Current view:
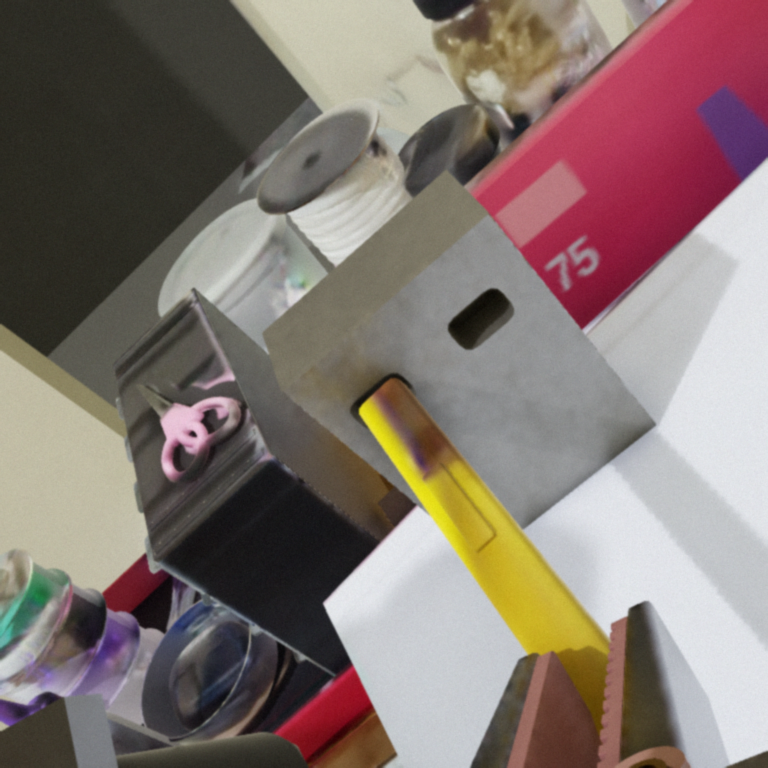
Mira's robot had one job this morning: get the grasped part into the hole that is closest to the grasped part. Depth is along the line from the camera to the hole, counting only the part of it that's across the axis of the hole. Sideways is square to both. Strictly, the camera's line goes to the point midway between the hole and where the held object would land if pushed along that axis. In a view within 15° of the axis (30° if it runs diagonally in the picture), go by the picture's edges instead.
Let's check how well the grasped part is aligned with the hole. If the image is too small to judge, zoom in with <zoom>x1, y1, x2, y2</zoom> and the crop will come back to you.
<zoom>270, 280, 490, 500</zoom>
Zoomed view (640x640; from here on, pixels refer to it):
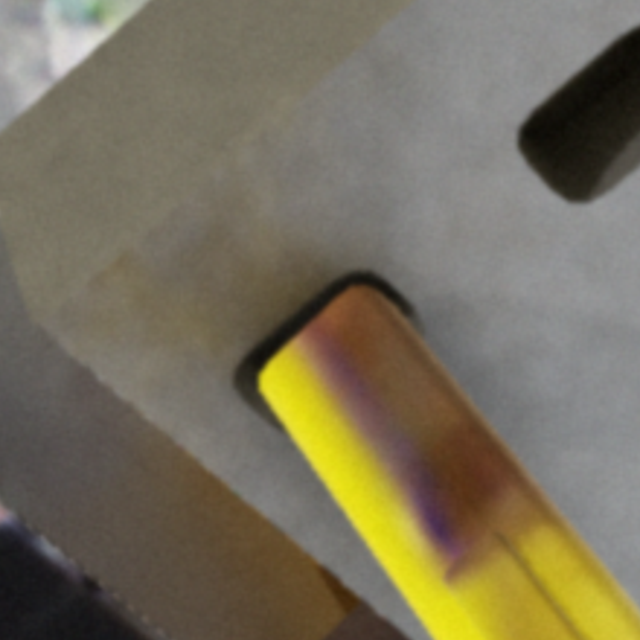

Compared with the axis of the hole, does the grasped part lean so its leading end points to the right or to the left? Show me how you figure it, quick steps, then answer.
Leading end at (322, 340)
30 mm back along its center line: (474, 543)
If it were straight, that would be at (422, 542)
The difference has a component of 46.7 px to the right
At about 12.47 px/mm, that's 46.7 / 12.47 = 3.7 mm
Its back end leans asin(3.7 / 30) = 7° that way, so its leading end points to the left
=> left

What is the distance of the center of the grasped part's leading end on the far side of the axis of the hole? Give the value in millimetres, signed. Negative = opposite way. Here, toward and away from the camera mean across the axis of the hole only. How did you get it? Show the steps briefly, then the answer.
Leading end at (322, 340), hole at (329, 355)
Gap along the axis ≈ 2.6 mm
Pushed straight in, it lands at (314, 325)
Its miss has a component of 33.4 px nearer to the camera
Scale that way ≈ 8.87 px/mm
Offset = 33.4 / 8.87 = 3.8 mm
=> -3.8

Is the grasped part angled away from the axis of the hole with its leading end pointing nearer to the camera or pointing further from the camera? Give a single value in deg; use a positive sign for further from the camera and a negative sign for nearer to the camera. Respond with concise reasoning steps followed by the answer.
Leading end at (322, 340)
30 mm back along its center line: (474, 543)
If it were straight, that would be at (422, 542)
The difference has a component of 27.3 px further from the camera
At about 9.33 px/mm, that's 27.3 / 9.33 = 2.9 mm
Its back end leans asin(2.9 / 30) = 6° that way, so its leading end points nearer to the camera
=> -6
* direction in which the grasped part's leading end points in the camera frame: [-0.41, -0.53, 0.74]
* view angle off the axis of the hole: 37°
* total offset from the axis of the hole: 3.8 mm
